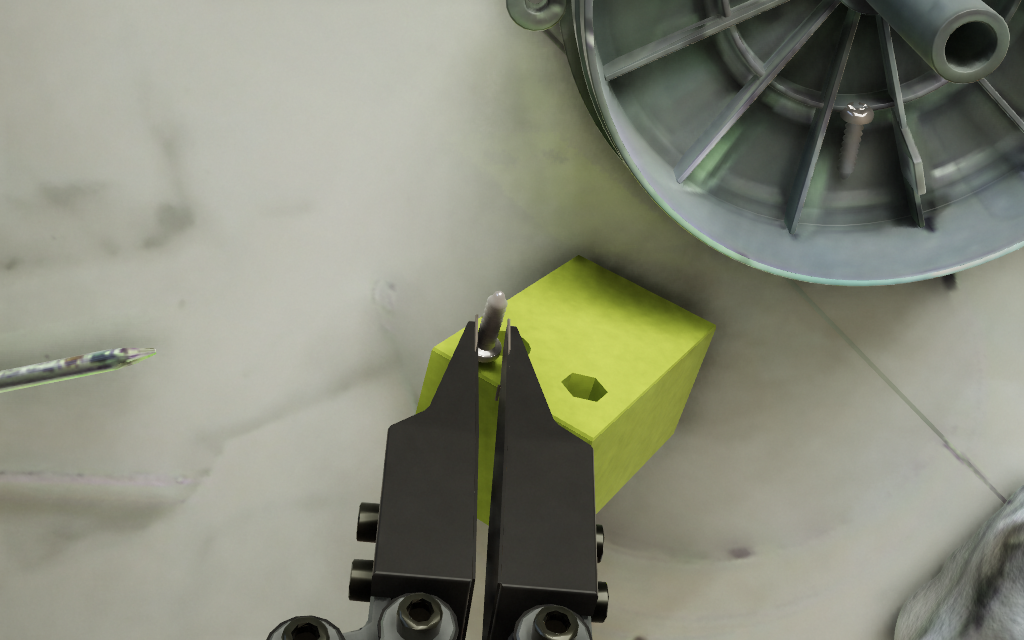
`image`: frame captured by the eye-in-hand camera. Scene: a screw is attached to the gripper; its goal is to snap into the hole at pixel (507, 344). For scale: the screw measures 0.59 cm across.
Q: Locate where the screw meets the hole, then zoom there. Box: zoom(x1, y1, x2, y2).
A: zoom(310, 230, 530, 450)
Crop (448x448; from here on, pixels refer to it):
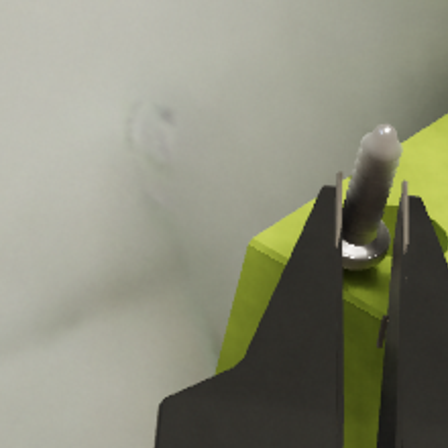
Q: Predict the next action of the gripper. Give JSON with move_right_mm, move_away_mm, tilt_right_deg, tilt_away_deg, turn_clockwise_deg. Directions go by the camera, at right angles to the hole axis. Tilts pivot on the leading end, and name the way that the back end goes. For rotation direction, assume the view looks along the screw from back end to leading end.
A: {"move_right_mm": 3.8, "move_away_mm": 7.8, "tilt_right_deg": -1, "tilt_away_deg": 14, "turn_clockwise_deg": 0}
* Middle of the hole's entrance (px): (402, 232)
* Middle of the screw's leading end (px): (350, 250)
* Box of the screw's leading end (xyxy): [315, 223, 386, 277]
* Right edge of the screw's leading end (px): (385, 260)
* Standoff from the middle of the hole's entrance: 1.8 mm
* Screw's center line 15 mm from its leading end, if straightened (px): (393, 98)
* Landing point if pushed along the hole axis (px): (345, 267)
